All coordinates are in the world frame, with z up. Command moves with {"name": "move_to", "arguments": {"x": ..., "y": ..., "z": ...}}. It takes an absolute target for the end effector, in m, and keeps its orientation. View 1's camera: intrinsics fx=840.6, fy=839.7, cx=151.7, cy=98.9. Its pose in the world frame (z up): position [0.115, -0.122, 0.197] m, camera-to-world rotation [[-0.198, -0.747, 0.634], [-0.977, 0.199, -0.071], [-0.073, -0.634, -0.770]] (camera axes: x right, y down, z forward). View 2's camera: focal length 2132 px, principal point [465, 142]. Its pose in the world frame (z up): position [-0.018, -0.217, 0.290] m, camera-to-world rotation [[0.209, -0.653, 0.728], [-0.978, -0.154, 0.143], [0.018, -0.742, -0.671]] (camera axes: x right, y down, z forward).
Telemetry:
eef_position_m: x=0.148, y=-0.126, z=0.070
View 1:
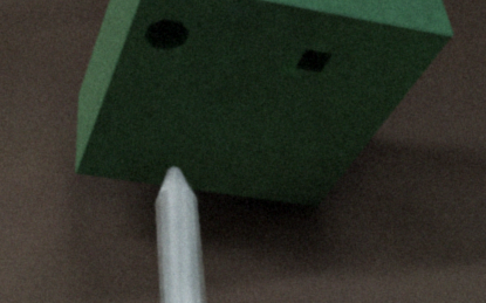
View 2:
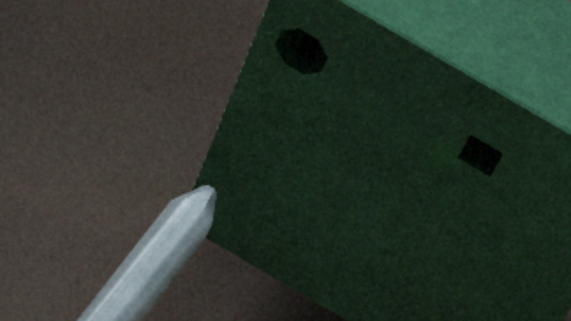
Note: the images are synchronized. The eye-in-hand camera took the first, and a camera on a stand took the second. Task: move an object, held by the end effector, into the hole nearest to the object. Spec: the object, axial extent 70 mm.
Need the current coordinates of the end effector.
x=0.148, y=-0.126, z=0.070

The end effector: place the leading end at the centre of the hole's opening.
{"name": "move_to", "arguments": {"x": 0.180, "y": -0.132, "z": 0.073}}

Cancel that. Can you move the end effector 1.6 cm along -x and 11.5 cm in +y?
{"name": "move_to", "arguments": {"x": 0.132, "y": -0.011, "z": 0.070}}
